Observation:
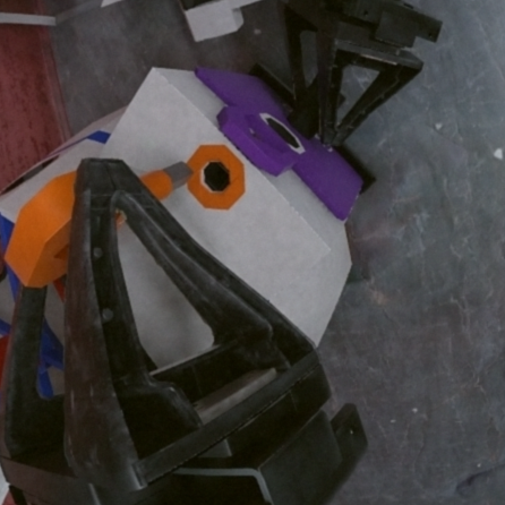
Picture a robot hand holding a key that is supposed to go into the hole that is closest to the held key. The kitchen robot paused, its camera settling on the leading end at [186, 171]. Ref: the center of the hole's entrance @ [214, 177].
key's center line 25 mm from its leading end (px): [155, 186]
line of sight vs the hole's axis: 29.2°
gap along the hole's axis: 16 mm
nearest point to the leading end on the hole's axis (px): [198, 183]
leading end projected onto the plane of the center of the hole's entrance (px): [202, 165]
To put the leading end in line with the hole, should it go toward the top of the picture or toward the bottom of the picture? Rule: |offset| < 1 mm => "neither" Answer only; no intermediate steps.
down
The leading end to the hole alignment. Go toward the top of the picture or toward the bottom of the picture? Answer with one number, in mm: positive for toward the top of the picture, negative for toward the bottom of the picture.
-7
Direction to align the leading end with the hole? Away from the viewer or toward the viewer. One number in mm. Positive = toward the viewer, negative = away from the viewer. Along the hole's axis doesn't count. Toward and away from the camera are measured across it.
+4
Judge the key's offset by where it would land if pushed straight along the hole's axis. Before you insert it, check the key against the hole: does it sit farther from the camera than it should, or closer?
Farther
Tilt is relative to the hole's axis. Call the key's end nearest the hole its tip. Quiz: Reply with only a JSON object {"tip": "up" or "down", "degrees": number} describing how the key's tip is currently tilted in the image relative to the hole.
{"tip": "up", "degrees": 4.7}
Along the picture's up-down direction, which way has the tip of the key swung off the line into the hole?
Upward
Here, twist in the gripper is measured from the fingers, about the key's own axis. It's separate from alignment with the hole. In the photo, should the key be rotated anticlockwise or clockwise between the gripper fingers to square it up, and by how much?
It should be rotated 11.4° clockwise between the fingers.
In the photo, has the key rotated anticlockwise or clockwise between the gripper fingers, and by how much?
It has rotated 11.4° anticlockwise between the fingers.
